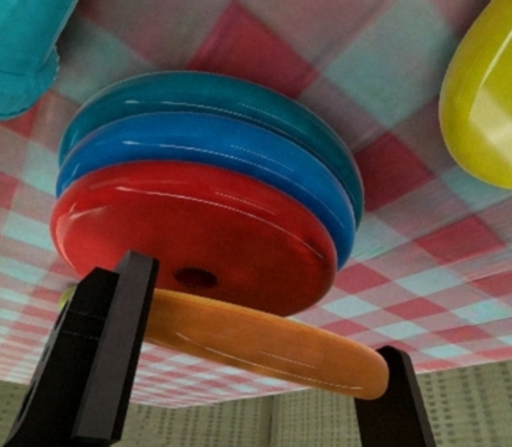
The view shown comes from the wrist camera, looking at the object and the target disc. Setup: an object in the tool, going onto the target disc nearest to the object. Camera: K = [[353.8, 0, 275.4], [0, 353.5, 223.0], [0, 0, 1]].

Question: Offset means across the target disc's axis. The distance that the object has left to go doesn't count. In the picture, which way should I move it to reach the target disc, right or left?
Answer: left
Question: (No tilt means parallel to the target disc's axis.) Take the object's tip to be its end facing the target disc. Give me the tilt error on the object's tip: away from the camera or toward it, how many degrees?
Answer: Toward the camera, 14.4°
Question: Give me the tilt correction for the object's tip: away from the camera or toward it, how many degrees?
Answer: Away from the camera, 14.4°
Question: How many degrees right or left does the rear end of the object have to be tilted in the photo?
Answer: 6.9° right.
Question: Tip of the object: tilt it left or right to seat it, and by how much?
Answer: Left by 6.9°
